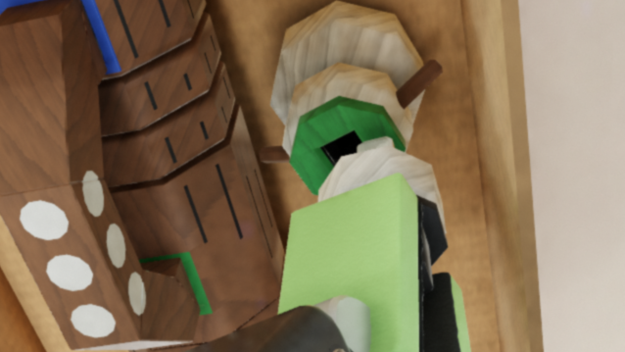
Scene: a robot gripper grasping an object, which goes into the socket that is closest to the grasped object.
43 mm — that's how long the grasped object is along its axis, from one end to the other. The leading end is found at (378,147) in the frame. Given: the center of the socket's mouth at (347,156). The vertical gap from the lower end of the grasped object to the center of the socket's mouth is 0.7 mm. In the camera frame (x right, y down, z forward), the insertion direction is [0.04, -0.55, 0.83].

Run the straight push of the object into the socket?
No. Swing the object's back end 4° closer to the camera, pivoting on its leading end. Roll it 14° counterclockwise, as seen from its back end. Move the object 7 mm left and 3 mm farther from the camera. Then slide it straight in.

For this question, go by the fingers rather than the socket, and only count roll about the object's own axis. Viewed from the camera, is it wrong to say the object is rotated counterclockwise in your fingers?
Yes

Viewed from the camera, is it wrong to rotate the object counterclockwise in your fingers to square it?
No

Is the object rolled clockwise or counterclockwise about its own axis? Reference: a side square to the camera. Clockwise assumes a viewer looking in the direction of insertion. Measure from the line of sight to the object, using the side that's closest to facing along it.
counterclockwise
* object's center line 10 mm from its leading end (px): (379,175)
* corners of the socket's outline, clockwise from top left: (316,149), (355,129), (377,163), (339,181)
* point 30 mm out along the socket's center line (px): (346,236)
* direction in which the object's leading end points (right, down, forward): [0.04, -0.62, 0.79]
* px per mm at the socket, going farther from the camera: 3.7
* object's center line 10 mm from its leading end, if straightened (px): (379,172)
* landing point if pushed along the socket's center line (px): (378,146)
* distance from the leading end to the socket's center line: 8 mm
